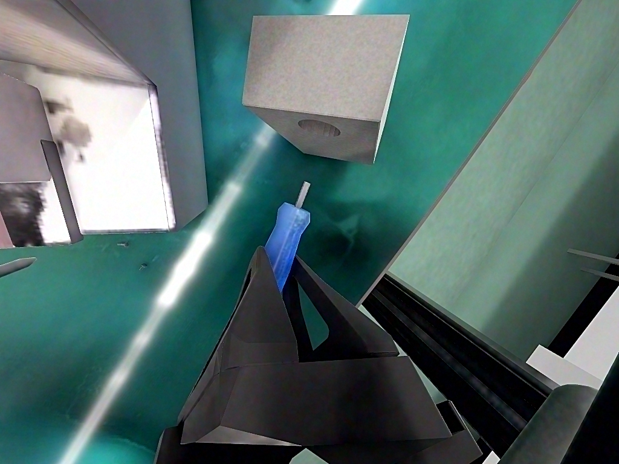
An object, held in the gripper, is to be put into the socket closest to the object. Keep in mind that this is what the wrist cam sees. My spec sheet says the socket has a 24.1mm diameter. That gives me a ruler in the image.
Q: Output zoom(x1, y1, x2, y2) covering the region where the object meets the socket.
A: zoom(220, 70, 430, 280)
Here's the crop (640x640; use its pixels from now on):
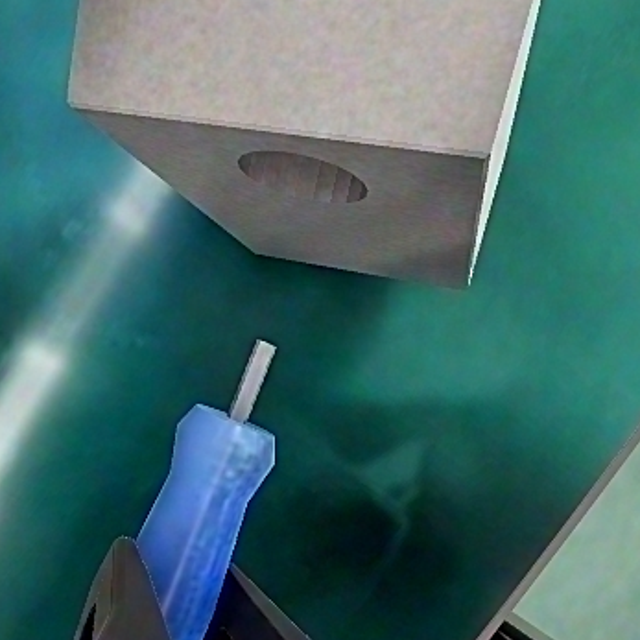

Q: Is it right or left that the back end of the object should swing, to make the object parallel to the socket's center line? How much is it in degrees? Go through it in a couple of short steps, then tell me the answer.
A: Leading end at [266, 343]
50 mm back along its center line: [175, 572]
If it were straight, that would be at [216, 582]
The difference has a component of 41.5 px left
At about 4.79 px/mm, that's 41.5 / 4.79 = 8.7 mm
Its back end leans asin(8.7 / 50) = 10° that way, so its leading end points right
Answer: right, 10°

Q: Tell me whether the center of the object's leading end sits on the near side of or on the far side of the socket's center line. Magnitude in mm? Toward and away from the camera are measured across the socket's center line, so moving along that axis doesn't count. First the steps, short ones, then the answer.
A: Leading end at [266, 343], socket at [302, 179]
Gap along the axis ≈ 29.6 mm
Pushed straight in, it lands at [301, 180]
Its miss has a component of 1.0 px to the far side
Scale that way ≈ 1.74 px/mm
Offset = 1.0 / 1.74 = 0.6 mm
Answer: far side, 0.6 mm
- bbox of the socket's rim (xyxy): [237, 150, 368, 203]
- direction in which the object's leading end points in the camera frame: [0.38, -0.91, -0.18]
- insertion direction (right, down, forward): [0.22, -0.95, -0.21]
